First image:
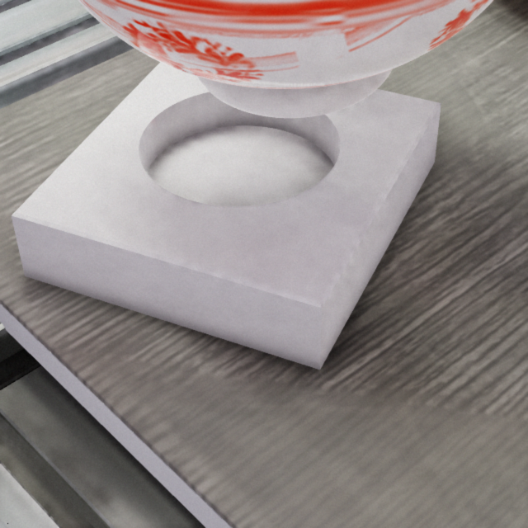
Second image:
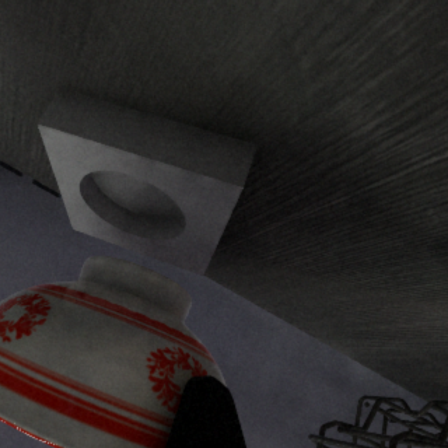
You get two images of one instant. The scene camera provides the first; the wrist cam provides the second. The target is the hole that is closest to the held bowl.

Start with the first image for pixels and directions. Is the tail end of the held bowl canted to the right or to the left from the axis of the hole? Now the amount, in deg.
left, 1.7°
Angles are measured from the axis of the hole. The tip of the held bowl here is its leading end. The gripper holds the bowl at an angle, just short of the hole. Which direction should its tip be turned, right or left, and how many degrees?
Left, 1.7 degrees
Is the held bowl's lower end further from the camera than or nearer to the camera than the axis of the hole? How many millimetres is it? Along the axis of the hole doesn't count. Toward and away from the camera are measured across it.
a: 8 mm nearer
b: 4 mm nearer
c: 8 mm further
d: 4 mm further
a
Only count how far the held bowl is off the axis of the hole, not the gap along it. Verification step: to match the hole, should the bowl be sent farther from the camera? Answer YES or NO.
YES
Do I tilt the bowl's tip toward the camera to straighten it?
Yes.
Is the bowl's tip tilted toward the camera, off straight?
No.
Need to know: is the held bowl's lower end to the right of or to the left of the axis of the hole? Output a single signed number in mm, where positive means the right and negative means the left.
14
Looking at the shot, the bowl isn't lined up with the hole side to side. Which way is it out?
Right
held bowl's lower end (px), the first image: (293, 56)
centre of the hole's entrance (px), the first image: (239, 143)
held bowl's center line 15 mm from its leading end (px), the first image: (292, 3)
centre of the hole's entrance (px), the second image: (131, 208)
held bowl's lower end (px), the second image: (138, 279)
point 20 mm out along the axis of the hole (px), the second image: (114, 244)
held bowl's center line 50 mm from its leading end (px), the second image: (94, 394)
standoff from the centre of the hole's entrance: 31 mm
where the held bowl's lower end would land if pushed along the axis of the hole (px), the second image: (163, 221)
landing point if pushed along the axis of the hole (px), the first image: (293, 160)
